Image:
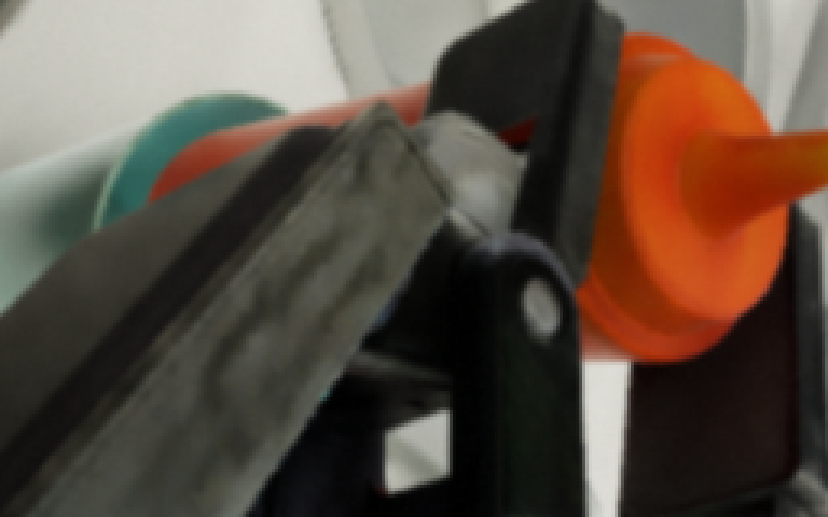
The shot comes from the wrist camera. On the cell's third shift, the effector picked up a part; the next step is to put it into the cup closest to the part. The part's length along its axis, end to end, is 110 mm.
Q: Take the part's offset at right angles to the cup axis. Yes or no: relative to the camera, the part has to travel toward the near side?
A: No
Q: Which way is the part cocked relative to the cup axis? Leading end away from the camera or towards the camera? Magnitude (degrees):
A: 1° towards
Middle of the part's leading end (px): (238, 244)
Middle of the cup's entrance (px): (235, 247)
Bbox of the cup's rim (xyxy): [99, 99, 353, 403]
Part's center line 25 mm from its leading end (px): (337, 232)
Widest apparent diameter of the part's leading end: 234 px
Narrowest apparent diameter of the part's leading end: 195 px
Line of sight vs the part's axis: 32°
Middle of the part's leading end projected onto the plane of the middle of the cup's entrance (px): (223, 245)
